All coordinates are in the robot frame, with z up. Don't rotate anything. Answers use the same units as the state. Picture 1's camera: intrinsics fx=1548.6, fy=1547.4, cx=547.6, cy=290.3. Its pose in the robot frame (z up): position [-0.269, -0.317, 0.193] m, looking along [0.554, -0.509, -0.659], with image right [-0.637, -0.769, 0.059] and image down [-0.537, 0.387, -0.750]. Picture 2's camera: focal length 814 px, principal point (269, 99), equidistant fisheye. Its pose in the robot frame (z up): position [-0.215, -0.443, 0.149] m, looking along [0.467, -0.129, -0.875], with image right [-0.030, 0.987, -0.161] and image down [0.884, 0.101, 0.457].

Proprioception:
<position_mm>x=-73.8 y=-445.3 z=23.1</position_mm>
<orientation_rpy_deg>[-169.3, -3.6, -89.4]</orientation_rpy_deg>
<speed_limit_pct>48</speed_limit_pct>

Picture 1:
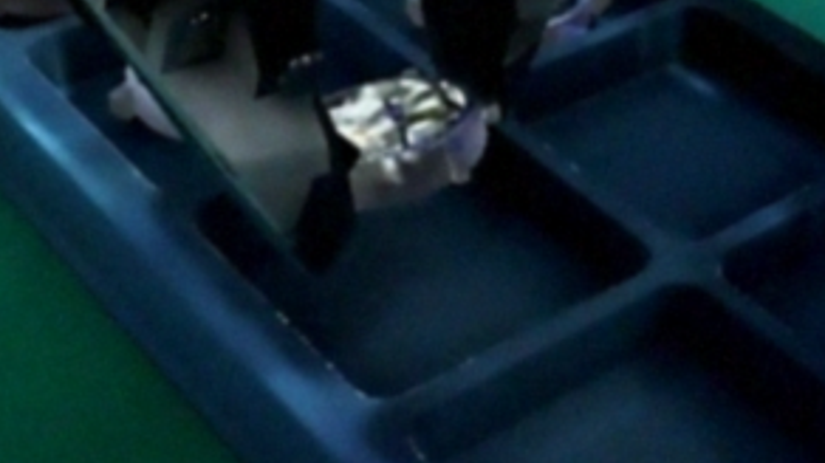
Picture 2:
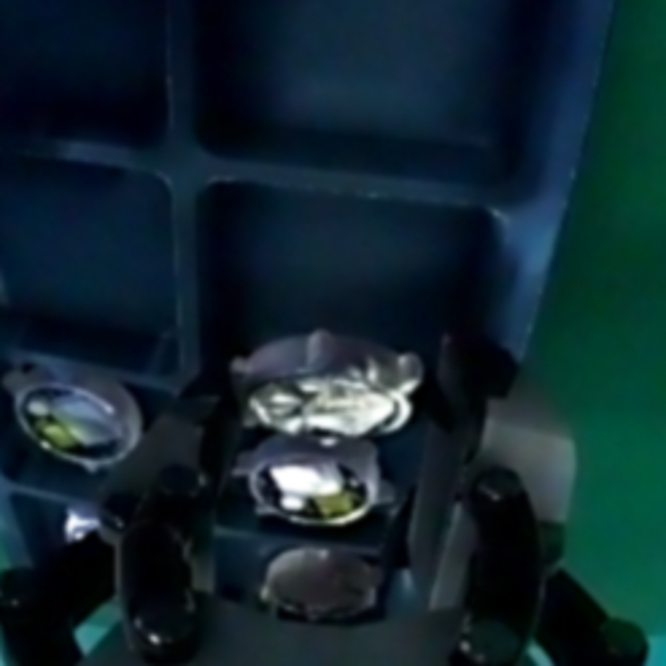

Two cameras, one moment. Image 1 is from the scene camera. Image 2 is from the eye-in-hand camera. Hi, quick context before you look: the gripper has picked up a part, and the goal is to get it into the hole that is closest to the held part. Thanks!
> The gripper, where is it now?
x=-73.8 y=-445.3 z=23.1
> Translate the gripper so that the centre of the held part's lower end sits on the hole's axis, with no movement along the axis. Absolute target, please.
x=-84.6 y=-444.5 z=23.1
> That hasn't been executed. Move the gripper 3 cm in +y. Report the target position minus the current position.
x=0.0 y=30.0 z=0.0
